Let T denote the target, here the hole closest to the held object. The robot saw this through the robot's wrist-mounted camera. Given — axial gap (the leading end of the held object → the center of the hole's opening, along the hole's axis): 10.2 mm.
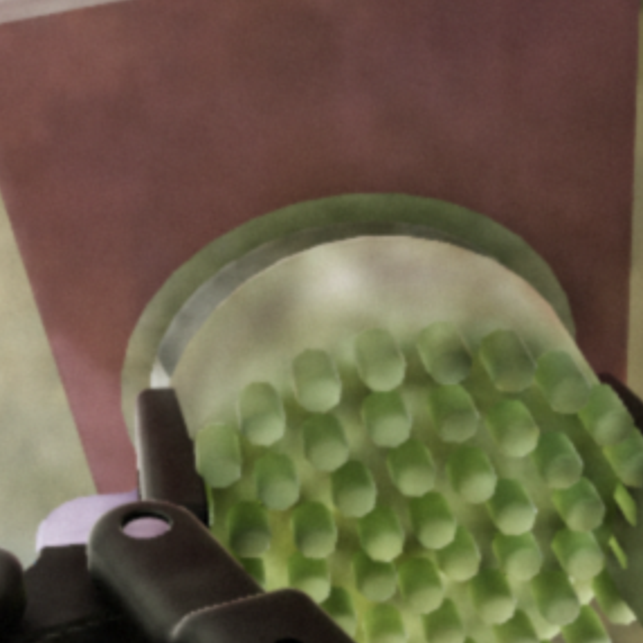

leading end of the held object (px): [365, 405]
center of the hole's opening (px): [349, 386]
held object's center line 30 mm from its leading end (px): [409, 543]
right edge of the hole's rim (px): [546, 339]
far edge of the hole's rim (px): [383, 518]
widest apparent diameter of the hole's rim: 399 px
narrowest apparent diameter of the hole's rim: 298 px
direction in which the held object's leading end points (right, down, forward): [-0.07, -0.45, 0.89]
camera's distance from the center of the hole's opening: 19.1 cm
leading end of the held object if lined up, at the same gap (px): [360, 431]
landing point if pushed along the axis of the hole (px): [353, 361]
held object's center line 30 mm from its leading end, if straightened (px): [407, 564]
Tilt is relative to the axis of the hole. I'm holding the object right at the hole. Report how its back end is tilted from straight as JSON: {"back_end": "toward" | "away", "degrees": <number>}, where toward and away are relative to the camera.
{"back_end": "toward", "degrees": 7}
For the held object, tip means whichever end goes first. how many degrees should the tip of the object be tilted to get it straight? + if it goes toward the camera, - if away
+7°
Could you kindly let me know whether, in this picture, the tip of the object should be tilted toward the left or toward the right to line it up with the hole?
The tip should be tilted toward the right.
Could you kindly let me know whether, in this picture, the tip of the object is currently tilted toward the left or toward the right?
The tip is tilted toward the left.
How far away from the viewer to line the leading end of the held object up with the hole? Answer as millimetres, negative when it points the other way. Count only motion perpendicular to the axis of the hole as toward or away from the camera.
5
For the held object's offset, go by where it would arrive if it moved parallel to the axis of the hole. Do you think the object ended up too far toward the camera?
Yes
